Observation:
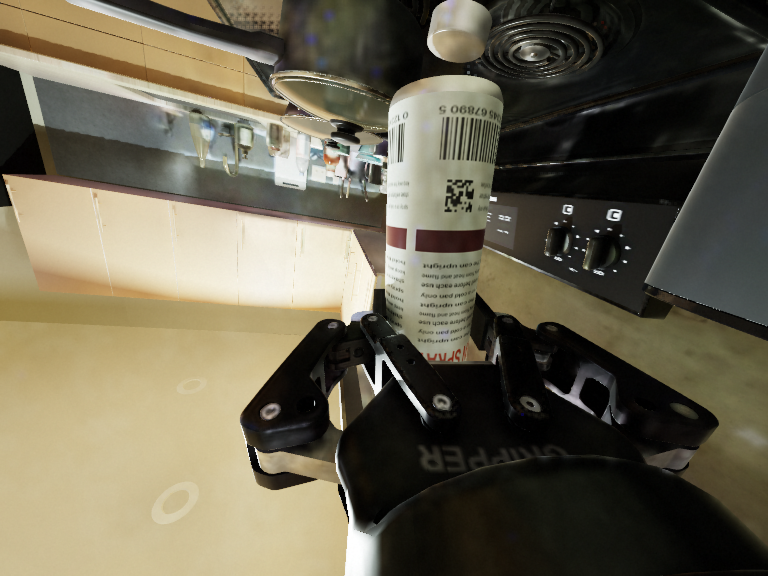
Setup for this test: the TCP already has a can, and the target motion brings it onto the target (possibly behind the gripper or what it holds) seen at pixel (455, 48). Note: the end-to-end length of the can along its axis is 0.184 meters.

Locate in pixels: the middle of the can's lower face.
(444, 98)

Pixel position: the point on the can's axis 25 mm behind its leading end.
(440, 157)

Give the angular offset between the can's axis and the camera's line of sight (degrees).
72

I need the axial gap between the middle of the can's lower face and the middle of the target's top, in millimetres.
19

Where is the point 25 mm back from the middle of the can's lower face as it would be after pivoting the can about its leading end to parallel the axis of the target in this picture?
(431, 156)

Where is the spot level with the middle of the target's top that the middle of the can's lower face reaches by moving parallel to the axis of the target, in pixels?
(456, 48)

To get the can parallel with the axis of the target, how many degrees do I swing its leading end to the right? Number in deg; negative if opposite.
10

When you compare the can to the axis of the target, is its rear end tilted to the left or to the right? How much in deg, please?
10° right

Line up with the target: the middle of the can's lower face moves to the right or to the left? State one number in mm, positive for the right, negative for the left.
-1

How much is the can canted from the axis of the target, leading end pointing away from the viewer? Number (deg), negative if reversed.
1

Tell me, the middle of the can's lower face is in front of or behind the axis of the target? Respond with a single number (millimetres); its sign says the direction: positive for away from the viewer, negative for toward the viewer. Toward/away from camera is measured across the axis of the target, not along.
0

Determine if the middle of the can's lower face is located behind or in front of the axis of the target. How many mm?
0 mm
